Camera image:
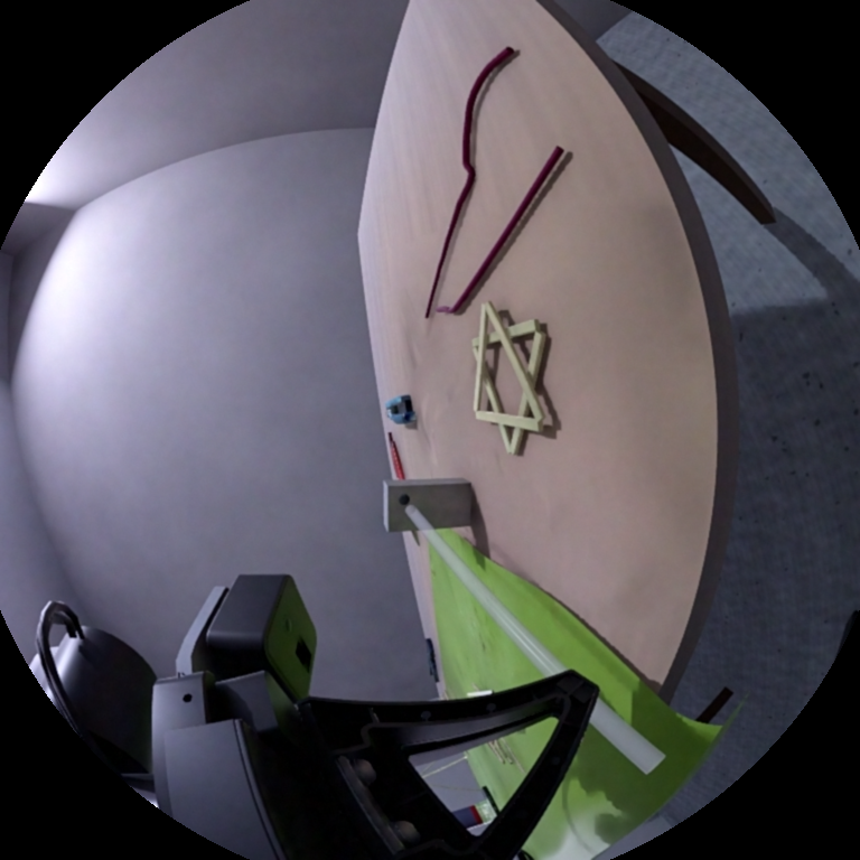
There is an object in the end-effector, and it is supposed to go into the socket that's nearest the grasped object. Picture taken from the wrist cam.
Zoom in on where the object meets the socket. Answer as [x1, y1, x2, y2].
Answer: [350, 470, 470, 590]
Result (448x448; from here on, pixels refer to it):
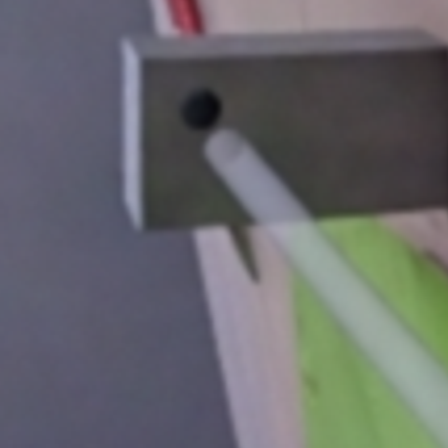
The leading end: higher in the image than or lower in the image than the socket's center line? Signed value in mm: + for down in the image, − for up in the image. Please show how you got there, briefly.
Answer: Leading end at (225, 147), socket at (201, 109)
Gap along the axis ≈ 8.1 mm
Pushed straight in, it lands at (216, 135)
Its miss has a component of 26.9 px down in the image
Scale that way ≈ 5.09 px/mm
Offset = 26.9 / 5.09 = 5.3 mm
Answer: 5.3
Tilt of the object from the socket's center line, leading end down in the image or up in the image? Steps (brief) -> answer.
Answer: Leading end at (225, 147)
50 mm back along its center line: (337, 283)
If it were straight, that would be at (296, 242)
The difference has a component of 47.9 px down in the image
At about 6.26 px/mm, that's 47.9 / 6.26 = 7.7 mm
Its tail end leans asin(7.7 / 50) = 9° that way, so its leading end points up in the image
Answer: up
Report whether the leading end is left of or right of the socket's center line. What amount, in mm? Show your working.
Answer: Leading end at (225, 147), socket at (201, 109)
Gap along the axis ≈ 8.1 mm
Pushed straight in, it lands at (216, 135)
Its miss has a component of 14.6 px right
Scale that way ≈ 5.23 px/mm
Offset = 14.6 / 5.23 = 2.8 mm
Answer: right, 2.8 mm
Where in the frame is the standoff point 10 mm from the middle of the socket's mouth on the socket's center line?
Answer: (211, 123)
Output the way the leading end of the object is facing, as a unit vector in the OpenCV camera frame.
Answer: [-0.38, -0.19, 0.90]
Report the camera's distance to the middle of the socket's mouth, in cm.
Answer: 22.7 cm
